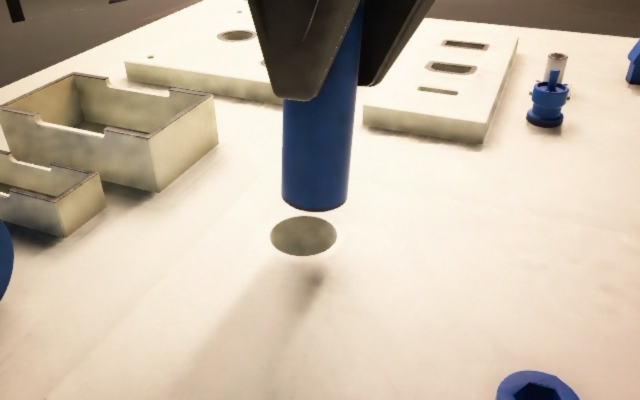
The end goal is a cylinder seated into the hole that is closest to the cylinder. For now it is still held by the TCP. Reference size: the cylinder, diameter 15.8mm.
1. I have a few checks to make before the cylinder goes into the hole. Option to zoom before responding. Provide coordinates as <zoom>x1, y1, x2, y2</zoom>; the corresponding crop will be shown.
<zoom>150, 10, 470, 330</zoom>
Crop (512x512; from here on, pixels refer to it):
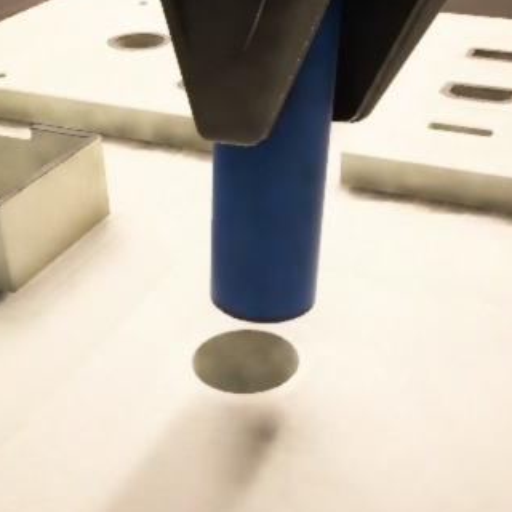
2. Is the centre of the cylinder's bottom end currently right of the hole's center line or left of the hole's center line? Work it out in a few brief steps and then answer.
Bottom at (262, 298), hole at (245, 359)
Gap along the axis ≈ 14.3 mm
Pushed straight in, it lands at (264, 374)
Its miss has a component of 18.1 px right
Scale that way ≈ 6.25 px/mm
Offset = 18.1 / 6.25 = 2.9 mm
Answer: right
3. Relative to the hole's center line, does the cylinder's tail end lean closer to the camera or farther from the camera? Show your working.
If it were straight, the cylinder would be seen about 57° from end-on
It's seen about 60° from end-on
Its tail end leans 60 - 57 = 3° farther from the camera, so its bottom points closer to the camera
Answer: farther
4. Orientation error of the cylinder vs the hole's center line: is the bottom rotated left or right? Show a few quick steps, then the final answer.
Bottom at (262, 298)
20 mm back along its center line: (269, 173)
If it were straight, that would be at (260, 175)
The difference has a component of 9.1 px right
At about 7.24 px/mm, that's 9.1 / 7.24 = 1.3 mm
Its tail end leans asin(1.3 / 20) = 4° that way, so its bottom points left
Answer: left
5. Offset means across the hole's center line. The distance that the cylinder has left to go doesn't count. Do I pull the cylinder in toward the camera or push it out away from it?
Push it out away from the camera, 4.0 mm.
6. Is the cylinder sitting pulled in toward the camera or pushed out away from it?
Pulled in toward the camera, 4.0 mm.
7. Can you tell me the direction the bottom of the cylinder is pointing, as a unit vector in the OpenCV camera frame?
[-0.05, 0.86, 0.50]
